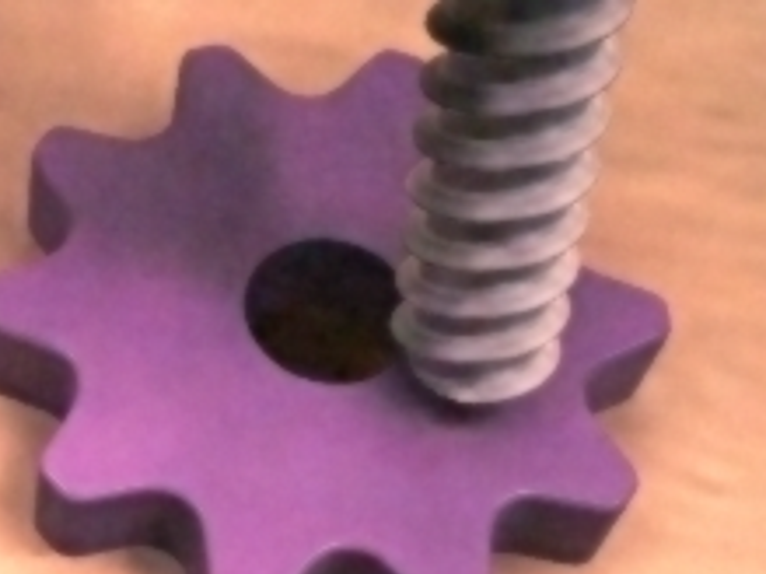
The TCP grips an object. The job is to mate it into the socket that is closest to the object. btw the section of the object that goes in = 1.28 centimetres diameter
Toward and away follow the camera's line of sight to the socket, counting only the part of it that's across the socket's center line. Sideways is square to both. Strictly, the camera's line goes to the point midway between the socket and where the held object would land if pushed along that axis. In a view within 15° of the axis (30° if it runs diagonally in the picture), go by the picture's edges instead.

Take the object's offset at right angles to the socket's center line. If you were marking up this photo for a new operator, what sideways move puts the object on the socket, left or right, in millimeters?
Left, 12.1 mm
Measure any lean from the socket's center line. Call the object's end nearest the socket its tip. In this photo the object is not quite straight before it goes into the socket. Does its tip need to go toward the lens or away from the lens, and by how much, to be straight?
Away from the lens, 12°
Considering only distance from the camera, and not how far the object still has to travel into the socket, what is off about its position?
It is too close to the camera
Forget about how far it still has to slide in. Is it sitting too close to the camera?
Yes
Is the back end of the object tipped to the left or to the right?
left
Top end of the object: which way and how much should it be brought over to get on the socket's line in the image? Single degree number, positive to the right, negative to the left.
11°
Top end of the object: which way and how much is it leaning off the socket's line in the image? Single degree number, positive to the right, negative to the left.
-11°
